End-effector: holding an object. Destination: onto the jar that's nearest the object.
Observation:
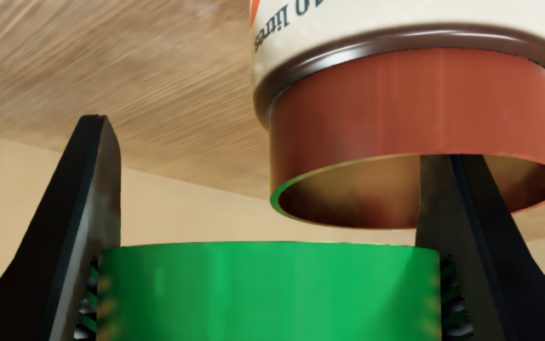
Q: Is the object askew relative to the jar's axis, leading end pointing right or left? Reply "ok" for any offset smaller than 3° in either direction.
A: ok

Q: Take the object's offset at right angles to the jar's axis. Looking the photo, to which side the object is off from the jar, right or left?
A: Left

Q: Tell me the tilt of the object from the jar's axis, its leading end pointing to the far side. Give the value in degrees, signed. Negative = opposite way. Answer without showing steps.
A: -7

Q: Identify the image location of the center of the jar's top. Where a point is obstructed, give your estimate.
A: [414, 198]

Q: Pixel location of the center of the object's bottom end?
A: [269, 254]

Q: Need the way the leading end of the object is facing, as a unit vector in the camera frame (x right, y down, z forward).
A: [0.00, -0.98, 0.19]

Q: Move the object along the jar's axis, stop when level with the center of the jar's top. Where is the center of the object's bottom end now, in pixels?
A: [268, 205]
